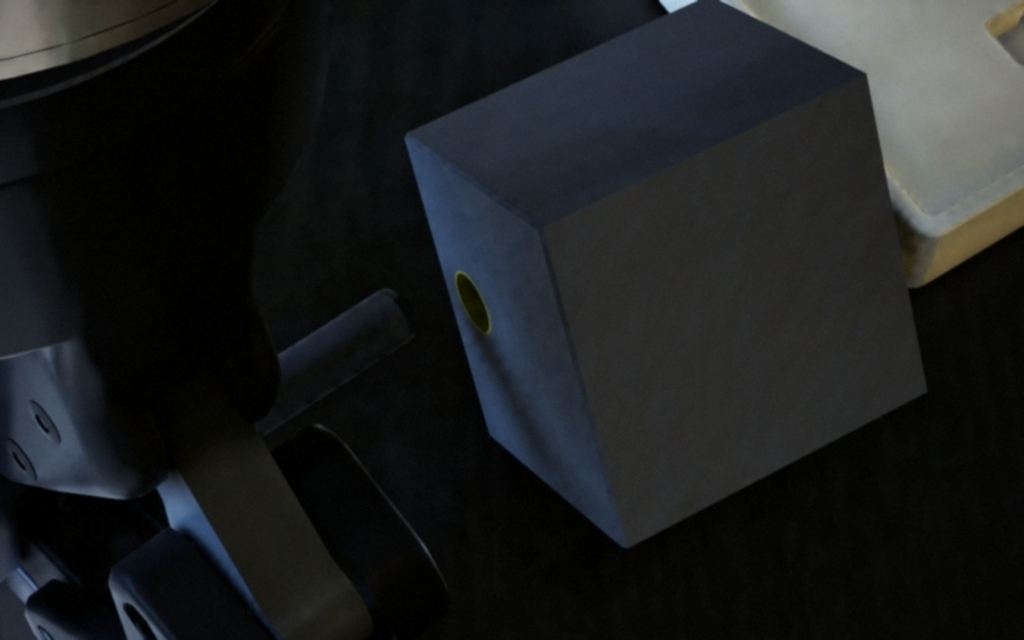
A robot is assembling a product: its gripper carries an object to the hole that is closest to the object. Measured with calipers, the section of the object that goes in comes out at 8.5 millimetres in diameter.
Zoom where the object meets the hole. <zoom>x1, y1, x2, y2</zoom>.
<zoom>160, 150, 490, 480</zoom>
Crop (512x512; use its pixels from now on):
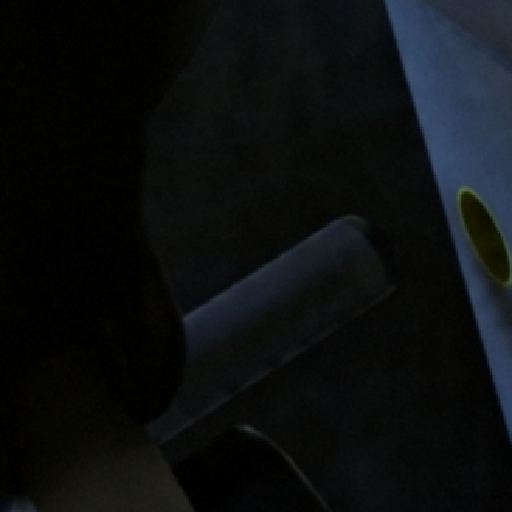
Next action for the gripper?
Swing the object's back end 7° up in the image and 10° away from the camera, pivoting on its leading end. Shift the object 4 mm down in the image and 3 mm towards the camera. Then guide it straight in.
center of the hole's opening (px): (485, 236)
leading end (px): (387, 241)
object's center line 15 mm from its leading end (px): (264, 321)
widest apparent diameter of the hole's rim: 100 px
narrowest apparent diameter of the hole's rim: 30 px
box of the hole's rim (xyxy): [460, 191, 510, 282]
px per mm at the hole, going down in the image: 10.7
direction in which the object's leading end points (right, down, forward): [0.74, -0.49, 0.47]
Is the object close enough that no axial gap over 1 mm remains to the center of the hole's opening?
no
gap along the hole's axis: 8 mm
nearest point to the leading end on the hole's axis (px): (411, 272)
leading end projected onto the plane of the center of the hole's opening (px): (461, 206)
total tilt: 12°
